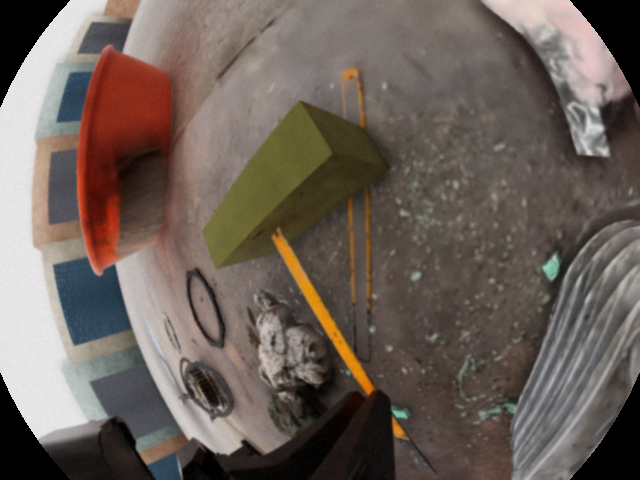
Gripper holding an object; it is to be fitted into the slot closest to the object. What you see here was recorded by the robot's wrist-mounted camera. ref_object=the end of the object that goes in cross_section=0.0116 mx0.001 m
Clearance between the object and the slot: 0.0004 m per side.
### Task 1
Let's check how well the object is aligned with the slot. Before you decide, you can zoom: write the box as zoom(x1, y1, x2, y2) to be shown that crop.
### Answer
zoom(240, 200, 350, 310)
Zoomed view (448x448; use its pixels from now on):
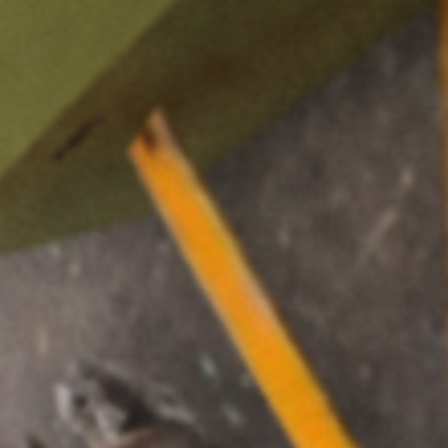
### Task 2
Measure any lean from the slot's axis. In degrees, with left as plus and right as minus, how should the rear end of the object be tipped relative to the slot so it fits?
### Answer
+4.8°
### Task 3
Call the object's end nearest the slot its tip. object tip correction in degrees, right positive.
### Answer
4.8
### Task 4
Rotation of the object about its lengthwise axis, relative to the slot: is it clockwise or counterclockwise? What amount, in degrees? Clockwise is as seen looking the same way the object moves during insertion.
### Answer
Counterclockwise, 13.1 degrees
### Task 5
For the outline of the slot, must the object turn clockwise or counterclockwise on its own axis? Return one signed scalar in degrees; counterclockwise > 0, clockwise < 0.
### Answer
-13.1
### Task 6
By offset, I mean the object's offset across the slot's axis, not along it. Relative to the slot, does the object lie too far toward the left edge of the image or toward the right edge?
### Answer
It lies too far toward the right edge.
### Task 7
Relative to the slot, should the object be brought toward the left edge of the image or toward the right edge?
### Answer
It should be brought toward the left edge.
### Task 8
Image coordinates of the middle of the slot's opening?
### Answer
[79, 136]
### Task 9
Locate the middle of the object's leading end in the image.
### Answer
[143, 128]
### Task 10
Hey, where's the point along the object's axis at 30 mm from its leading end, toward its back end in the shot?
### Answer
[268, 346]
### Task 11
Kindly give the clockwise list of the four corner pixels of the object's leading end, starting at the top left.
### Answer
[156, 107], [163, 105], [132, 148], [125, 150]
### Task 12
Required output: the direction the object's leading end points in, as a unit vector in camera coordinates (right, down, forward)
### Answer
[-0.51, -0.85, 0.16]
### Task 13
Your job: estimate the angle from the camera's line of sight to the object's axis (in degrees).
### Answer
73.8 degrees
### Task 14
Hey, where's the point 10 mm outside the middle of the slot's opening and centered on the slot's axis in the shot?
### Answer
[111, 210]
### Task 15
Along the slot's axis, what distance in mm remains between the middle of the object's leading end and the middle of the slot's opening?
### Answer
3 mm
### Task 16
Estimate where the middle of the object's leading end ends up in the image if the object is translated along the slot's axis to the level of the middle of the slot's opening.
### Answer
[135, 109]
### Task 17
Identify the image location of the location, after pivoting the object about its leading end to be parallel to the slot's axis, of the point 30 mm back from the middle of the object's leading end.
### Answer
[249, 356]
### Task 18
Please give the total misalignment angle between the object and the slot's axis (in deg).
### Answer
4.9 degrees
